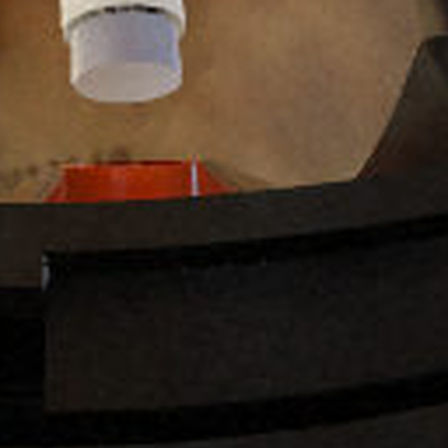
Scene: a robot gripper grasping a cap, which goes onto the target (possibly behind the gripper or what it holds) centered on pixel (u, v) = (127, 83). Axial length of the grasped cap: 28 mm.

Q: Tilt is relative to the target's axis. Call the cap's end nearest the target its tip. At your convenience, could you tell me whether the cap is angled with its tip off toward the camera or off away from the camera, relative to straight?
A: Toward
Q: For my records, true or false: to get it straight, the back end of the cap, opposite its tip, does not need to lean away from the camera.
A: True
